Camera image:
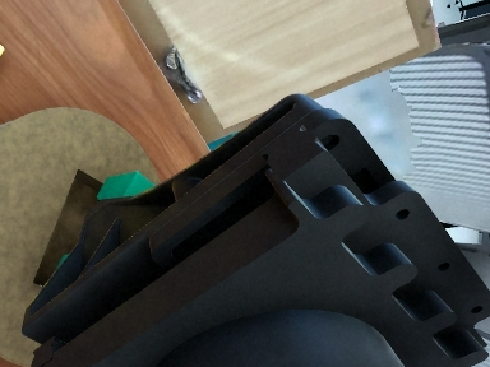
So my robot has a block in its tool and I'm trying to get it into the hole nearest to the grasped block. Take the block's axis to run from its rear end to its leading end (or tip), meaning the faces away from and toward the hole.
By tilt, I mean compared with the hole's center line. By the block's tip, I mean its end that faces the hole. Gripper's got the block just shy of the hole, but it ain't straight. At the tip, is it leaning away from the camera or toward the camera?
Away
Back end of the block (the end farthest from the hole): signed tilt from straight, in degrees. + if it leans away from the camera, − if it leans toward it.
-8°
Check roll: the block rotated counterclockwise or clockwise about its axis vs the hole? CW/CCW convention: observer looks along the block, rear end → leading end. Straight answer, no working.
Clockwise
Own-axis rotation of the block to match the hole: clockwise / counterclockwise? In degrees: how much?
Counterclockwise, 9°
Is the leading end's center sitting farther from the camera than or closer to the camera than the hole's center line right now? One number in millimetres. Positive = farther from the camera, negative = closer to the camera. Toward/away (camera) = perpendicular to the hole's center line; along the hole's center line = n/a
6.3
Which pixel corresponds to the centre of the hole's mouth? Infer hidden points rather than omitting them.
(80, 234)
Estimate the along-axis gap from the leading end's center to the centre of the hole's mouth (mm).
10.9 mm
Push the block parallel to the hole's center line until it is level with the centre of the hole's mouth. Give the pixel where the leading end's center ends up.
(89, 237)
